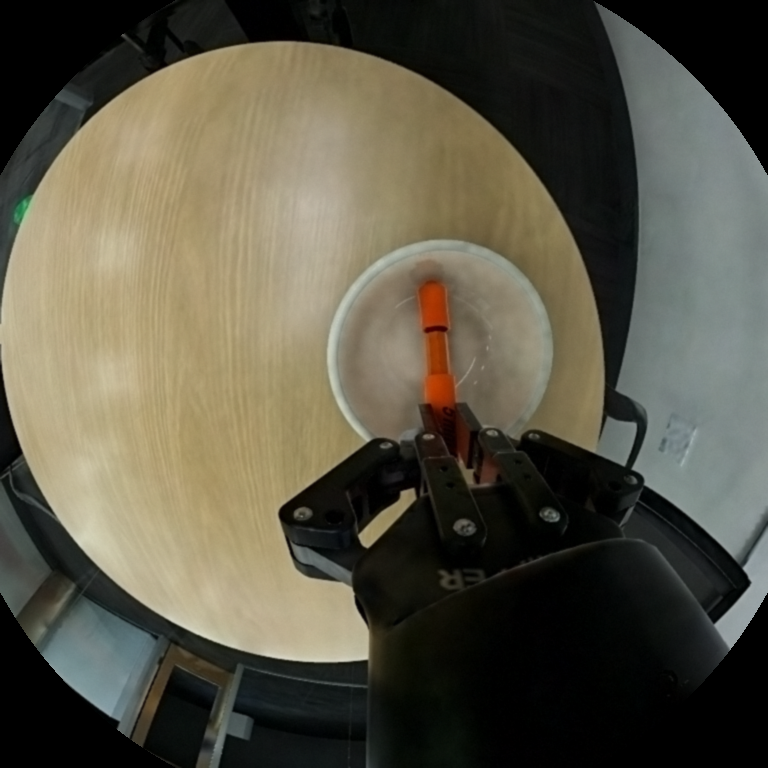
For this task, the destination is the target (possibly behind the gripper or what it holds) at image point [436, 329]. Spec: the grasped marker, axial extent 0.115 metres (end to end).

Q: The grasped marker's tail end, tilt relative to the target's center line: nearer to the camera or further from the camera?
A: nearer
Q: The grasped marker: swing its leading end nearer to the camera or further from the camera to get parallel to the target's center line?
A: nearer
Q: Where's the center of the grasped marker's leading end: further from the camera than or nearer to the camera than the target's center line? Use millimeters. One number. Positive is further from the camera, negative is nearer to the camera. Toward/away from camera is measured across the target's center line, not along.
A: 0.5
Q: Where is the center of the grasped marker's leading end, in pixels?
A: [436, 335]
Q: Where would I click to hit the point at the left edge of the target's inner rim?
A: [423, 331]
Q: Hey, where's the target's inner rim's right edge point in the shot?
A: [448, 328]
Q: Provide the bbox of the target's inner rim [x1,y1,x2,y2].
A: [424, 325, 448, 333]
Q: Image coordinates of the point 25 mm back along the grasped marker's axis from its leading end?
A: [439, 374]
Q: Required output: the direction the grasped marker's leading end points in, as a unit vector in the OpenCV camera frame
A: [-0.02, -0.97, 0.24]
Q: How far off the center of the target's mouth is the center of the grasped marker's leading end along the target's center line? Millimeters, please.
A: 3.4 mm
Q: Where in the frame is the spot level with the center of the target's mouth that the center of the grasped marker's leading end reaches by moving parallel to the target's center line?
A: [435, 330]
